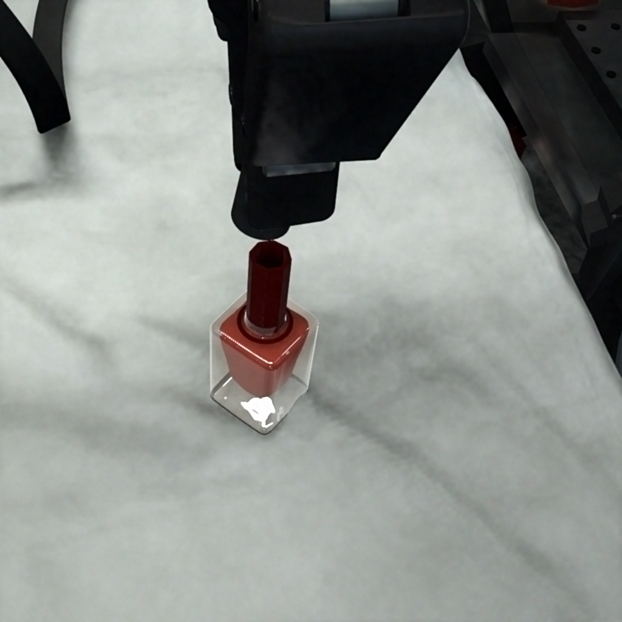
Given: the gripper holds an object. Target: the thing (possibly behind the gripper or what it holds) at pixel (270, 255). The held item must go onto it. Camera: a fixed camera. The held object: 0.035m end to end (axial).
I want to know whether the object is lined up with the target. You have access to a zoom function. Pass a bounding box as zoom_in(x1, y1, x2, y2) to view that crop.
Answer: zoom_in(220, 170, 340, 290)
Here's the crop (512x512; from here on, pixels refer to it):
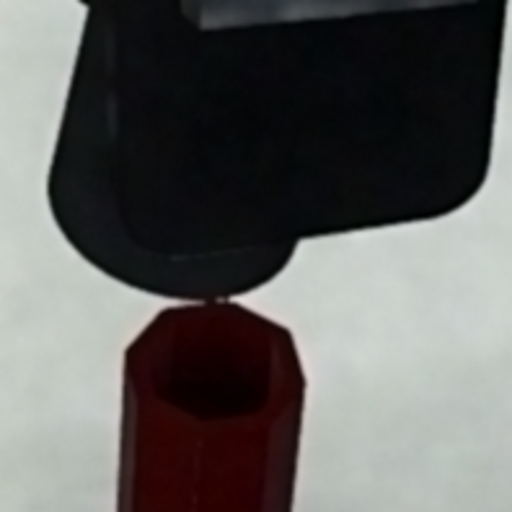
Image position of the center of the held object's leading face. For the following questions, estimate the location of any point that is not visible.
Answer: (173, 207)
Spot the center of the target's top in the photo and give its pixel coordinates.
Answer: (215, 367)
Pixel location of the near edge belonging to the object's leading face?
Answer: (167, 301)
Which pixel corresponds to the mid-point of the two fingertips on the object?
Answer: (273, 73)
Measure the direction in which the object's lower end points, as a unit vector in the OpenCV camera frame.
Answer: [-0.24, 0.61, 0.76]
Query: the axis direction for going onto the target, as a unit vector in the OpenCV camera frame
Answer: [-0.09, 0.61, 0.79]
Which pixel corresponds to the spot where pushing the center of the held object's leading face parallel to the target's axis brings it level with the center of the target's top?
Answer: (163, 371)
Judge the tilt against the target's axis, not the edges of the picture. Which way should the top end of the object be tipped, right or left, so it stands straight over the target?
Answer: It should be tipped left.
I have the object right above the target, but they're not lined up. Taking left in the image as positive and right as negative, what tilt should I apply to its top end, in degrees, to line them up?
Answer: 9°
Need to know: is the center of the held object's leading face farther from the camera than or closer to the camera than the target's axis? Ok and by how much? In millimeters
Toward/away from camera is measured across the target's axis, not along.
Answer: 0.7 mm closer
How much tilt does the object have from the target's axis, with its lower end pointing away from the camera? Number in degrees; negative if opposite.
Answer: -1
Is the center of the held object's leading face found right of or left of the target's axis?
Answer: left
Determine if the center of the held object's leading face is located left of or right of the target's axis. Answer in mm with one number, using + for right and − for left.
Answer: -3.5
